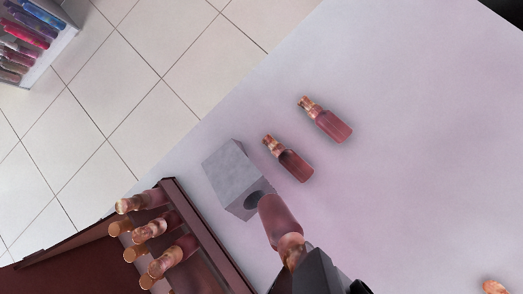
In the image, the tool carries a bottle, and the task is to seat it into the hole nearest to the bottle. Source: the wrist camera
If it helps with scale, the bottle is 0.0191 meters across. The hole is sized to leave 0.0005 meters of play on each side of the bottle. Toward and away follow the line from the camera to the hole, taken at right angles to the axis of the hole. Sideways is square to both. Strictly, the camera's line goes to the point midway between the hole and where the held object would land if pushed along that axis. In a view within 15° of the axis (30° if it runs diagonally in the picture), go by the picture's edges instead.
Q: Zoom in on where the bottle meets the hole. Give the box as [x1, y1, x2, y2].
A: [200, 130, 340, 270]
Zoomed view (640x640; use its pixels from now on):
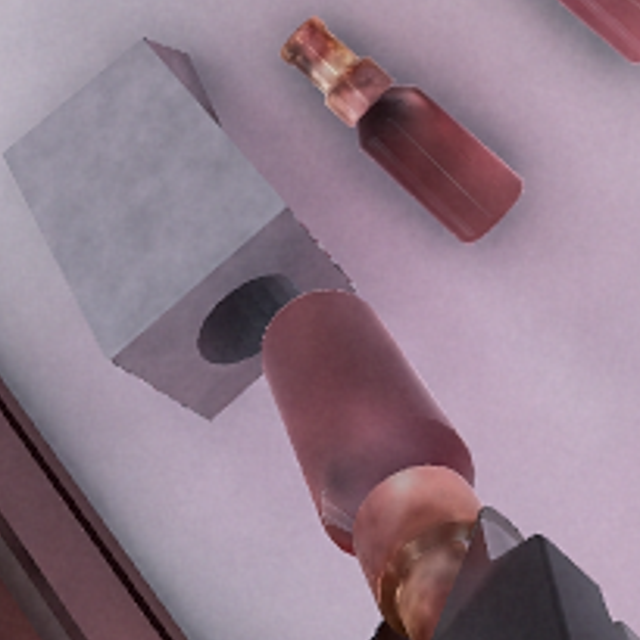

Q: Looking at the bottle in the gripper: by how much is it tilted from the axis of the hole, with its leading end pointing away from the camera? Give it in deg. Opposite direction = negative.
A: 25

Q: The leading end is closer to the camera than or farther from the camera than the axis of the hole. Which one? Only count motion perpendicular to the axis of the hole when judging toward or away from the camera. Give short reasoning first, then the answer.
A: Leading end at [319, 340], hole at [250, 320]
Gap along the axis ≈ 16.0 mm
Pushed straight in, it lands at [265, 270]
Its miss has a component of 30.6 px closer to the camera
Scale that way ≈ 3.39 px/mm
Offset = 30.6 / 3.39 = 9.0 mm
Answer: Closer

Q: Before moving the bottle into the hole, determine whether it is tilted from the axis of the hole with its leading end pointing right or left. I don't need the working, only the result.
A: Right
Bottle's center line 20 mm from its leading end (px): [363, 425]
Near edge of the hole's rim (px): [229, 292]
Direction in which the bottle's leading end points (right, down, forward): [-0.24, -0.24, 0.94]
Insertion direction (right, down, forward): [-0.52, -0.50, 0.70]
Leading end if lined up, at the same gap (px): [301, 392]
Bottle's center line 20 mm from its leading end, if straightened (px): [401, 448]
